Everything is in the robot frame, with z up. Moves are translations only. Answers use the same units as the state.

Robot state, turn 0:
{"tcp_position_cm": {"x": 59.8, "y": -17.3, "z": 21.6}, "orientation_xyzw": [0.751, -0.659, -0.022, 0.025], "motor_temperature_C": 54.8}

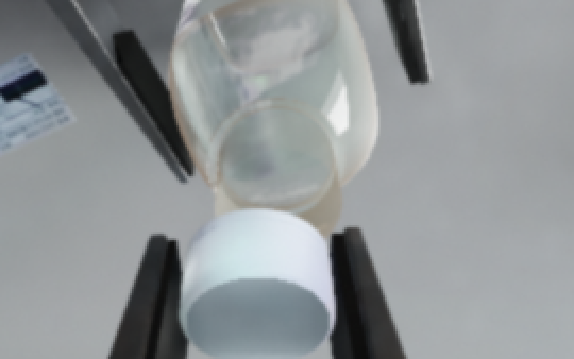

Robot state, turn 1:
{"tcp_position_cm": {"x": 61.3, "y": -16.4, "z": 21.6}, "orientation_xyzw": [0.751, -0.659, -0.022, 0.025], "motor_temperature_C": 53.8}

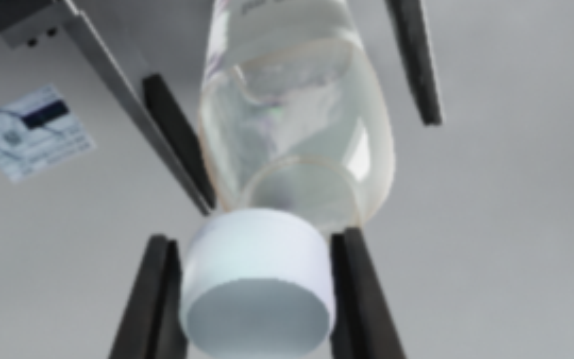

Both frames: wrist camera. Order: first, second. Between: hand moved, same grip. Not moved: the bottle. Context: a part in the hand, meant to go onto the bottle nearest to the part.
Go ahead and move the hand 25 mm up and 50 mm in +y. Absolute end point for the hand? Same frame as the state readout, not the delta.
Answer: {"x": 61.3, "y": -11.4, "z": 24.1}

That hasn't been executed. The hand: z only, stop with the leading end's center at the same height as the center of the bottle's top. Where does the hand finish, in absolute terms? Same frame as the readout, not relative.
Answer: {"x": 61.3, "y": -16.4, "z": 20.7}

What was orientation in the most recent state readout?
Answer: [0.751, -0.659, -0.022, 0.025]

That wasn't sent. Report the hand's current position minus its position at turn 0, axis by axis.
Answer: {"x": 1.5, "y": 0.9, "z": 0.0}
